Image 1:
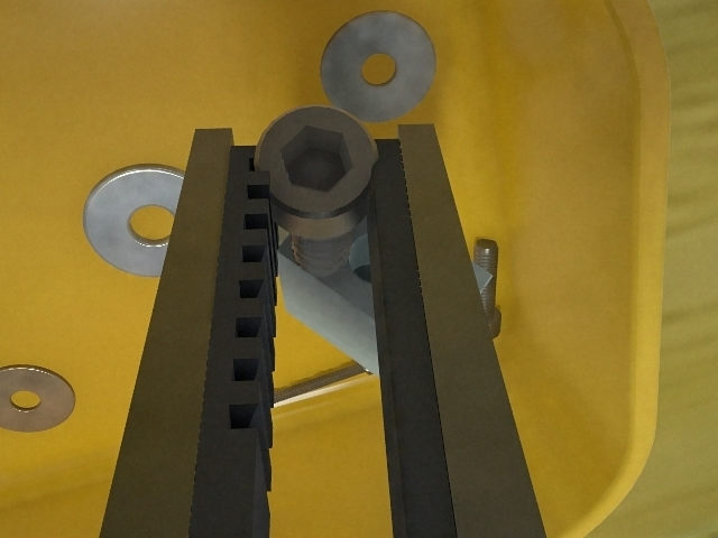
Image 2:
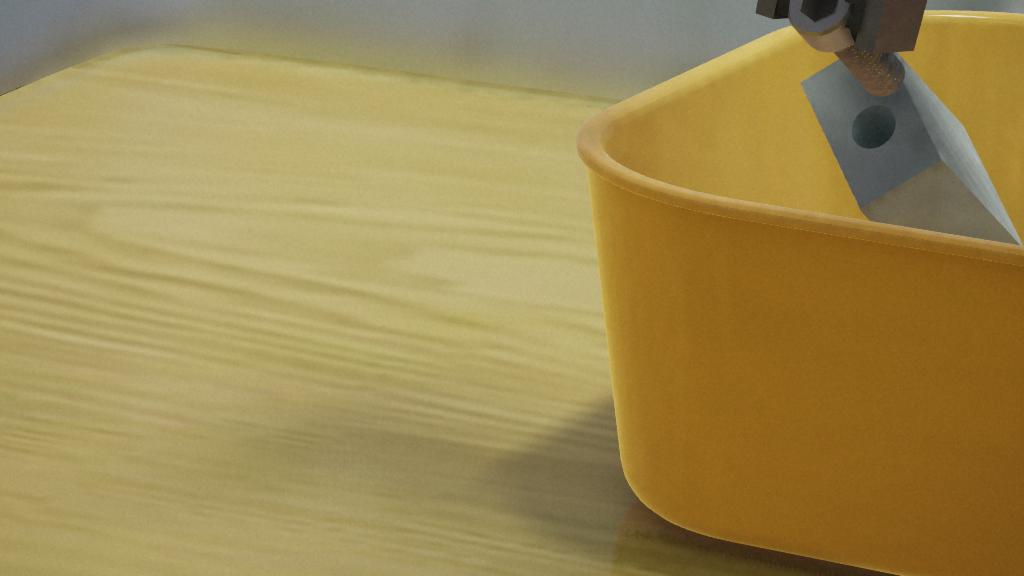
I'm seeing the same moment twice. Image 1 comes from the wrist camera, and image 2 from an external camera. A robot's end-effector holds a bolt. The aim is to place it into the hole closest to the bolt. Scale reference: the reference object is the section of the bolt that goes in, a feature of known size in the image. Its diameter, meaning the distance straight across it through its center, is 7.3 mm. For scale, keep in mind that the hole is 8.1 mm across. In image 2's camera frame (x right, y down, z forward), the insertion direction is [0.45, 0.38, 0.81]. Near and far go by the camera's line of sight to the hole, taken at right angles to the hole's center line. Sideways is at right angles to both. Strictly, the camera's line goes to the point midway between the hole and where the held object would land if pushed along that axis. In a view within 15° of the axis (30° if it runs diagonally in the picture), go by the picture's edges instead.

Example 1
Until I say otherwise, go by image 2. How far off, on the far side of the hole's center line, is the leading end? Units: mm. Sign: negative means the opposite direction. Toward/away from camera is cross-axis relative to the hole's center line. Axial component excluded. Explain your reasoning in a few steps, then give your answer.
Image 2: leading end at (885, 77), hole at (873, 126)
Image 1: leading end at (321, 249), hole at (375, 257)
Let g be the gap along the axis, d the offset away from image 2's camera, and s the offset to the right in image 2
s ≈ 7.0 mm
In image 2 it looks 4.6 mm out along the axis: 0.56 g + 0.83 d - 0.01 s = 4.6
In image 1 it looks -7.0 mm across the axis (right is positive): 0.99 d - 0.17 s = -7.0
Solving: g = 17.0 mm, d = -5.9 mm
So: -5.9
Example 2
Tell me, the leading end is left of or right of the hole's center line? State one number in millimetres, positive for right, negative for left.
7.0
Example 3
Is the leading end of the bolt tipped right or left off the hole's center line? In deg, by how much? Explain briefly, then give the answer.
Leading end at (885, 77)
20 mm back along its center line: (840, 25)
If it were straight, that would be at (838, 26)
The difference has a component of 1.8 px right
At about 6.18 px/mm, that's 1.8 / 6.18 = 0.3 mm
Its rear end leans asin(0.3 / 20) = 1° that way, so its leading end points left
So: Left, 1°
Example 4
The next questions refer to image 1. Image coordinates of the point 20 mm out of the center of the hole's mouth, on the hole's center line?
(385, 210)
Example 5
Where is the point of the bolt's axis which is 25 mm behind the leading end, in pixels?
(317, 174)
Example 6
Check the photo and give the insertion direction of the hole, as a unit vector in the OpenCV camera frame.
[-0.04, 0.28, 0.96]
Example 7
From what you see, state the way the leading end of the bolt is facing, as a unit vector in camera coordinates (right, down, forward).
[-0.03, 0.27, 0.96]
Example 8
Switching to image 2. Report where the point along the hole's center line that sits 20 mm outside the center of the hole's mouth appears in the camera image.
(827, 77)
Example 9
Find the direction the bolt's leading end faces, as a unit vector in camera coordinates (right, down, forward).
[0.44, 0.38, 0.81]
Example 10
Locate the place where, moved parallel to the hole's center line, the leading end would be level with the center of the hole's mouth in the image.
(923, 119)
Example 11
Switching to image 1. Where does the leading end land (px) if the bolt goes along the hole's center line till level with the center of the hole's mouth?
(321, 284)
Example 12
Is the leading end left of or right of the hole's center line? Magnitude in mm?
Left, 7.6 mm
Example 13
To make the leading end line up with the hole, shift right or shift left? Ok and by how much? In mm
Right, 7.6 mm
